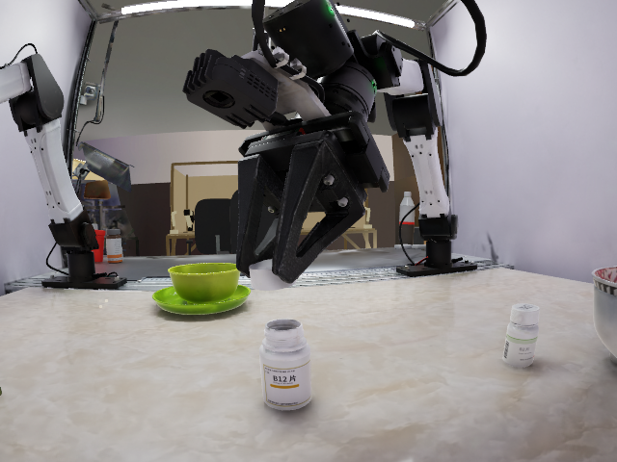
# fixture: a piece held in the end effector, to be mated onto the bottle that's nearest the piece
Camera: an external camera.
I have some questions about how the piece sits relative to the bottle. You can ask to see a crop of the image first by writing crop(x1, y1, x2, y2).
crop(220, 230, 340, 350)
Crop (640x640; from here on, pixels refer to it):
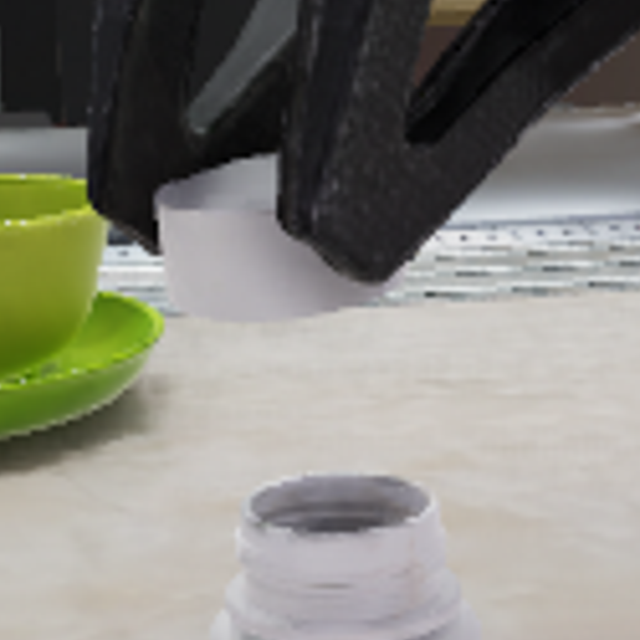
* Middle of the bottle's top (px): (339, 501)
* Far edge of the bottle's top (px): (336, 470)
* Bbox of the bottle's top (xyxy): [238, 470, 439, 536]
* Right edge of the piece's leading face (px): (409, 269)
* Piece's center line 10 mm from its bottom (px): (278, 201)
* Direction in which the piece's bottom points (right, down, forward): [0.10, 0.99, 0.13]
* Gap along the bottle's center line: 27 mm
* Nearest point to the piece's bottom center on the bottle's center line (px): (330, 281)
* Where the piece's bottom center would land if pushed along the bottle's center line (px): (298, 502)
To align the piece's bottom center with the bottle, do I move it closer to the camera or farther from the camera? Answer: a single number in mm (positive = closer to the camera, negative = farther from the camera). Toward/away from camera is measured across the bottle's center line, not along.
0
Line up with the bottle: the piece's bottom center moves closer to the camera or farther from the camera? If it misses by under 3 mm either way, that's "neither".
neither
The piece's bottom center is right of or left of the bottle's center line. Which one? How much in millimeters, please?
Left, 5 mm
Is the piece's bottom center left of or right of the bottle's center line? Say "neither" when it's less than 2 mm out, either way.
Left
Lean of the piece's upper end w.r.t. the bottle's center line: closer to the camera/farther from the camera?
Closer
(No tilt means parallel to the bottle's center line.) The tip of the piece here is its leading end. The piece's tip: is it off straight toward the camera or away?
Away, by 5°.
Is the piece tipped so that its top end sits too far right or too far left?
left
